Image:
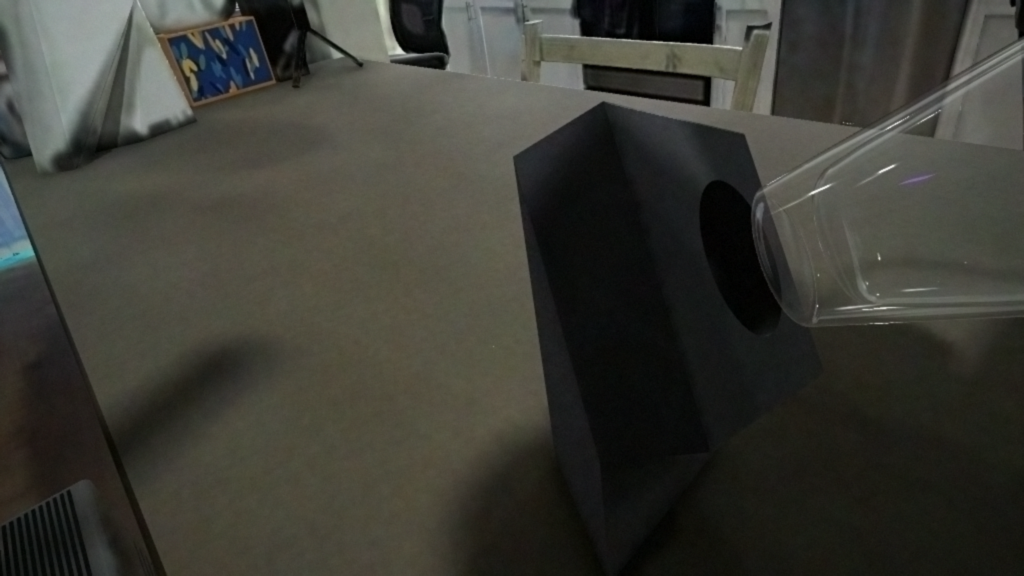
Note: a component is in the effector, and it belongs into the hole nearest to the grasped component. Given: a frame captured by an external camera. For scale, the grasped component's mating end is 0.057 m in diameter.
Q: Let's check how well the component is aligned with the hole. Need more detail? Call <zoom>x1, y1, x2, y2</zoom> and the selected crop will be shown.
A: <zoom>534, 0, 1024, 490</zoom>
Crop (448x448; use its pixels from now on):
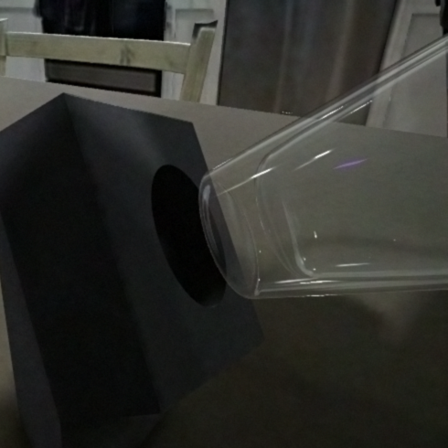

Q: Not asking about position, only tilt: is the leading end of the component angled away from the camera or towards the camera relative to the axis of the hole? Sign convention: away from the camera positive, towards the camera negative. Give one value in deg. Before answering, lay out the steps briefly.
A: If it were straight, the component would be seen about 72° from end-on
It's seen about 71° from end-on
Its back end leans 72 - 71 = 1° towards the camera, so its leading end points away from the camera
Final answer: +1

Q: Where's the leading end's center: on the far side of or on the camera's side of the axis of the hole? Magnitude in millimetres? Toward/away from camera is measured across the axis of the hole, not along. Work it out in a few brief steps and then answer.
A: Leading end at (229, 233), hole at (191, 234)
Gap along the axis ≈ 13.4 mm
Pushed straight in, it lands at (195, 244)
Its miss has a component of 0.7 px away from the camera
Scale that way ≈ 1.0 px/mm
Offset = 0.7 / 1.0 = 0.7 mm
Final answer: far side, 0.7 mm

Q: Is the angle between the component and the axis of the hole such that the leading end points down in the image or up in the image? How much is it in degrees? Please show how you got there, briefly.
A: Leading end at (229, 233)
50 mm back along its center line: (389, 187)
If it were straight, that would be at (388, 184)
The difference has a component of 2.4 px down in the image
At about 3.2 px/mm, that's 2.4 / 3.2 = 0.7 mm
Its back end leans asin(0.7 / 50) = 1° that way, so its leading end points up in the image
Final answer: up, 1°

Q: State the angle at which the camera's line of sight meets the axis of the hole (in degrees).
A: 68°

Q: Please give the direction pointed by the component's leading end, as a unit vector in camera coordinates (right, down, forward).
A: [-0.68, 0.26, 0.69]
